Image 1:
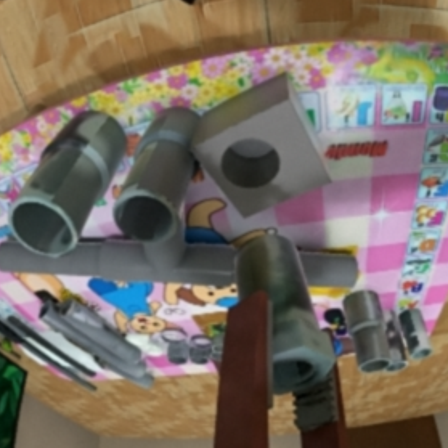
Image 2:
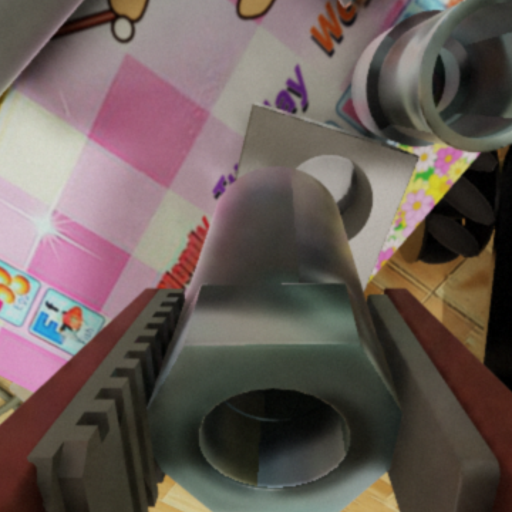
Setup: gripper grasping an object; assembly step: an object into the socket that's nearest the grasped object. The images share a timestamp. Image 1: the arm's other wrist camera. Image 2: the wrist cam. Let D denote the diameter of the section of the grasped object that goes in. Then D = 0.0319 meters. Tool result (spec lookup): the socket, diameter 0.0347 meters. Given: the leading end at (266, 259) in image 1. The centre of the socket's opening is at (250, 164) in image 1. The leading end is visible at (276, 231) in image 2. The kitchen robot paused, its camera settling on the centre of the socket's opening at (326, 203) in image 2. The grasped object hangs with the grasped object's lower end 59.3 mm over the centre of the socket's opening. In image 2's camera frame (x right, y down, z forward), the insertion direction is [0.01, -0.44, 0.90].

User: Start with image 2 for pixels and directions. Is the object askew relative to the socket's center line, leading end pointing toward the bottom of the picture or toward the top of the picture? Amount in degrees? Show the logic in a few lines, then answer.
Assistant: Leading end at (276, 231)
50 mm back along its center line: (275, 367)
If it were straight, that would be at (274, 326)
The difference has a component of 42.5 px toward the bottom of the picture
At about 5.78 px/mm, that's 42.5 / 5.78 = 7.4 mm
Its tail end leans asin(7.4 / 50) = 9° that way, so its leading end points toward the top of the picture
Answer: 9° up
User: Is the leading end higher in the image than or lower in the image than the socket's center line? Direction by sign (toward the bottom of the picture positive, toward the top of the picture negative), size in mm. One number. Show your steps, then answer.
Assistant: Leading end at (276, 231), socket at (326, 203)
Gap along the axis ≈ 59.3 mm
Pushed straight in, it lands at (278, 187)
Its miss has a component of 15.8 px toward the top of the picture
Scale that way ≈ 2.7 px/mm
Offset = 15.8 / 2.7 = 5.9 mm
Answer: -5.9
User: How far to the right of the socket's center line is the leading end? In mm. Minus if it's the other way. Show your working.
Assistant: Leading end at (276, 231), socket at (326, 203)
Gap along the axis ≈ 59.3 mm
Pushed straight in, it lands at (278, 187)
Its miss has a component of 49.0 px left
Scale that way ≈ 2.66 px/mm
Offset = 49.0 / 2.66 = 18.4 mm
Answer: -18.4
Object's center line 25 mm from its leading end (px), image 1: (273, 297)
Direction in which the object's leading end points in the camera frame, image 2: [0.01, -0.57, 0.82]
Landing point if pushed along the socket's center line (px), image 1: (265, 187)
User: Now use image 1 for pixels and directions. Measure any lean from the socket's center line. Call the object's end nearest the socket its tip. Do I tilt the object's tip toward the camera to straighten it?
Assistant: Yes.
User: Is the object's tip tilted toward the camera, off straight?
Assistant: No.
